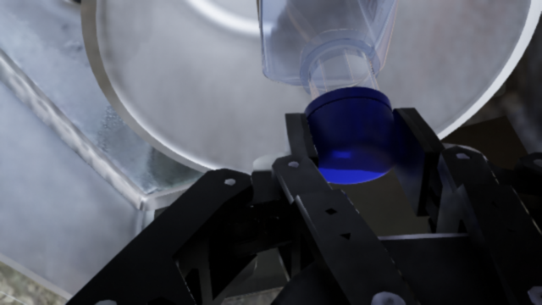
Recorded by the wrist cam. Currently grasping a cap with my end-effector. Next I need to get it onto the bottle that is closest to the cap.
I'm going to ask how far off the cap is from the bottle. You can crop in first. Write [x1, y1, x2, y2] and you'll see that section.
[290, 30, 430, 170]
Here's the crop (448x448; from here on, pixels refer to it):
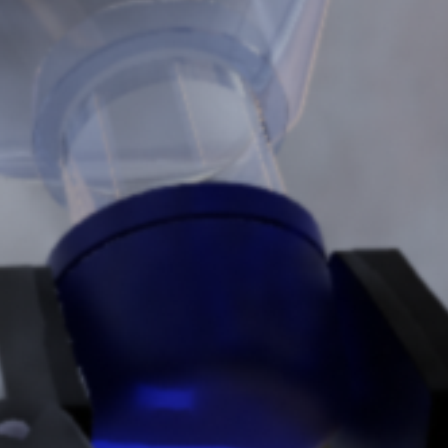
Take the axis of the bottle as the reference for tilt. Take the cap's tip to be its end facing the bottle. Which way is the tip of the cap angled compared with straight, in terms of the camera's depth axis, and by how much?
Toward the camera, 9°
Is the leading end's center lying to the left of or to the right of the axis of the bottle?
left
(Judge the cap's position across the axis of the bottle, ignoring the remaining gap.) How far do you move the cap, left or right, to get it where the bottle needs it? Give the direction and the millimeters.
1.5 mm right
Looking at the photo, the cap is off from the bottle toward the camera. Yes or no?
Yes
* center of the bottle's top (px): (190, 249)
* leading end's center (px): (181, 268)
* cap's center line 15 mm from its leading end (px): (200, 382)
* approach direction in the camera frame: [-0.08, -0.76, 0.64]
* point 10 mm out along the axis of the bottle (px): (207, 312)
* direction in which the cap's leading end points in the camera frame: [-0.06, -0.86, 0.50]
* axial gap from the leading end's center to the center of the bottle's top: 5.3 mm
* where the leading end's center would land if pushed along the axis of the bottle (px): (173, 235)
